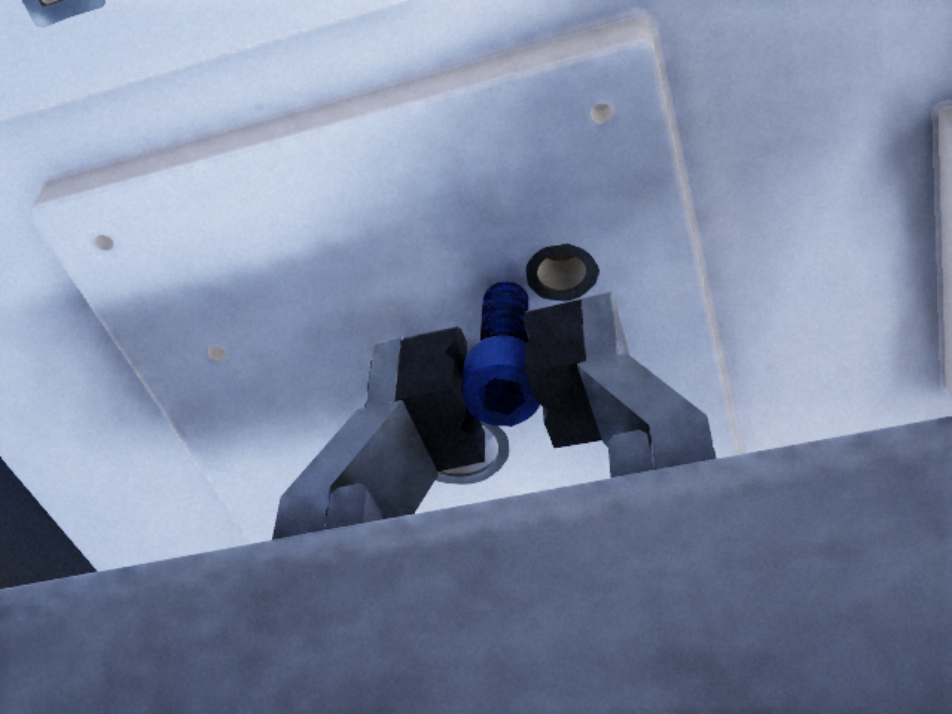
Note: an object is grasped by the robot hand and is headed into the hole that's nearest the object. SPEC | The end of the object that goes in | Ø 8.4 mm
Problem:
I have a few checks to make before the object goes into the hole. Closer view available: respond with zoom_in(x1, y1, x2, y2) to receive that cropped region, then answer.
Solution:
zoom_in(380, 230, 630, 480)
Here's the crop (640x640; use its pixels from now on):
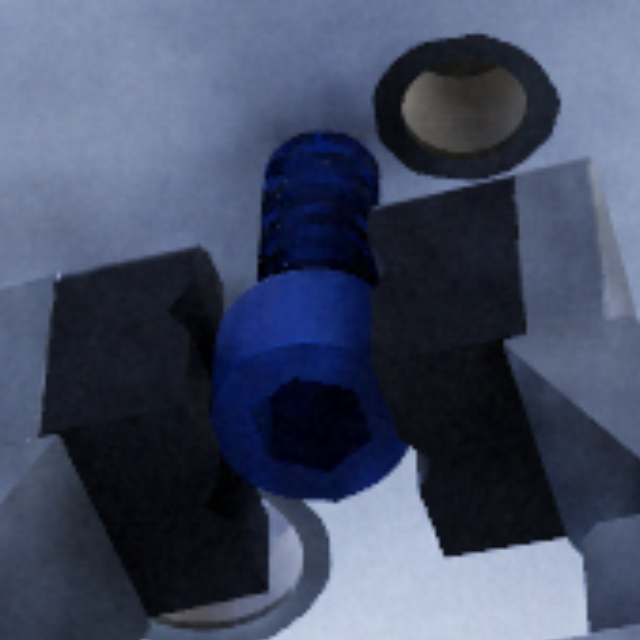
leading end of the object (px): [322, 175]
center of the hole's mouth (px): [464, 110]
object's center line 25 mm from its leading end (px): [304, 396]
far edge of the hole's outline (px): [465, 160]
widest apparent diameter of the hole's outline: 125 px
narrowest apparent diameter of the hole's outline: 101 px
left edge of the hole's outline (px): [401, 112]
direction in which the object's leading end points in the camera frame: [0.07, -0.60, 0.80]
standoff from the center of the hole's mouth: 3 mm
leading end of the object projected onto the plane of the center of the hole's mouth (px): [322, 152]
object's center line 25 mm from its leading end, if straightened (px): [320, 415]
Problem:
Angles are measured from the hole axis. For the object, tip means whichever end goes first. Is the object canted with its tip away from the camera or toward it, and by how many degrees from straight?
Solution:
Tip away from the camera, 3.8°
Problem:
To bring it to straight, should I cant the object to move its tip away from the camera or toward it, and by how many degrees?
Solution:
Tip toward the camera, 3.8°
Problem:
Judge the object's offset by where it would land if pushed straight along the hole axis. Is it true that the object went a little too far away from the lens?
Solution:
Yes
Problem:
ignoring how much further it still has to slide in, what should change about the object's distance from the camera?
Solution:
make it closer
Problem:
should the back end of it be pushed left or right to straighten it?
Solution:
right
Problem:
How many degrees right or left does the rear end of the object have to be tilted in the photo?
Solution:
2.1° right.
